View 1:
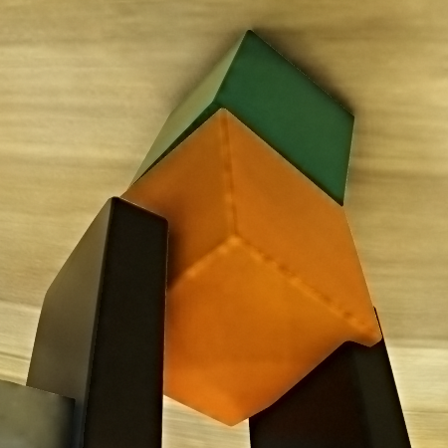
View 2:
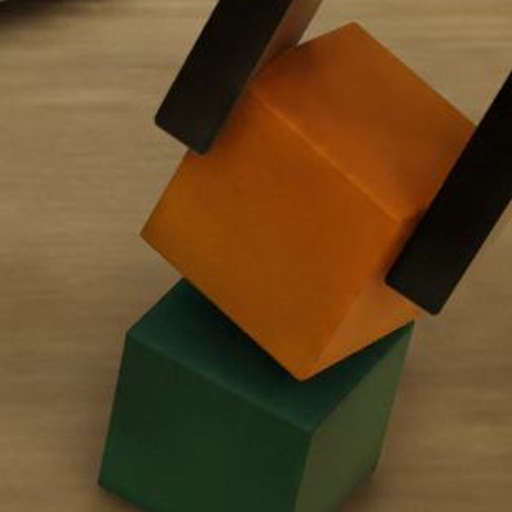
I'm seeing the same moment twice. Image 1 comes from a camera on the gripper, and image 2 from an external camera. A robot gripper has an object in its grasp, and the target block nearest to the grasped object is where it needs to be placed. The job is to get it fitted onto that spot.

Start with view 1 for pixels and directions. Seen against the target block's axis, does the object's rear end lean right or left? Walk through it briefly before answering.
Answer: Leading end at (222, 212)
20 mm back along its center line: (230, 315)
If it were straight, that would be at (184, 314)
The difference has a component of 43.1 px right
At about 8.05 px/mm, that's 43.1 / 8.05 = 5.4 mm
Its rear end leans asin(5.4 / 20) = 16° that way, so its leading end points left
Answer: Right
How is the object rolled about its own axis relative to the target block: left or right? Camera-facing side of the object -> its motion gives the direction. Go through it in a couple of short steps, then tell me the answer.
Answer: Across its leading end, its midline runs from (162, 259) to (288, 160)
Matched to the target block, that would run from (171, 264) to (279, 153)
So it's rolled about 8° right
Answer: Right
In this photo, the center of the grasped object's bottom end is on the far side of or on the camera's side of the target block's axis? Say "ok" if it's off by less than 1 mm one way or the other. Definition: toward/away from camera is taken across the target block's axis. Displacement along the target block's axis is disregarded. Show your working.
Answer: View 1: leading end at (222, 212), target block at (229, 201)
View 2: leading end at (279, 277), target block at (272, 323)
Let g be the gap along the axis, d the offset away from view 1's camera, and s the offset to the right in view 1
s ≈ -0.4 mm
In view 1 it looks 1.9 mm out along the axis: 0.67 g + 0.74 d = 1.9
In view 2 it looks 5.4 mm out along the axis: 0.75 g - 0.66 d + 0.01 s = 5.4
Solving: g = 5.3 mm, d = -2.2 mm
Answer: Camera's side
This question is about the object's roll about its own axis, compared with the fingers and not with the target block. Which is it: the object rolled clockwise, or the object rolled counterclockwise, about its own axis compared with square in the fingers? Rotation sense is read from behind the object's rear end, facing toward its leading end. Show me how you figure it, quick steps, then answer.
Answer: Across its leading end, its midline runs from (162, 259) to (288, 160)
Square in the fingers, that would run from (177, 267) to (273, 149)
So it's rolled about 13° clockwise
Answer: Clockwise
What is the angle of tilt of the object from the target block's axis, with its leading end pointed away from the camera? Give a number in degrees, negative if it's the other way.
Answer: 5
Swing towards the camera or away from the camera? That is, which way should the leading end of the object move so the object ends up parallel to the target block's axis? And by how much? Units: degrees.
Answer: 5° towards
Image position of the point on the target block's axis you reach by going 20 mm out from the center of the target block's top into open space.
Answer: (194, 295)
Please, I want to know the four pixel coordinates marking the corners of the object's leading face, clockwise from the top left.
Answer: (96, 214), (222, 104), (345, 208), (222, 297)
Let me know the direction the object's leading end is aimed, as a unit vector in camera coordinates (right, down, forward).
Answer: [-0.06, -0.52, 0.85]
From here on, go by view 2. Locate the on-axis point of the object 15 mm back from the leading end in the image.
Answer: (336, 184)
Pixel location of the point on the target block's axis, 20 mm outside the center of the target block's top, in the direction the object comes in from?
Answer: (302, 194)
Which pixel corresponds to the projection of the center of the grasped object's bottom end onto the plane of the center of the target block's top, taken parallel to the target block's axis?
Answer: (271, 311)
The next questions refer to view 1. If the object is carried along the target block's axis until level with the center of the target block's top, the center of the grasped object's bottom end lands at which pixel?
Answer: (230, 190)
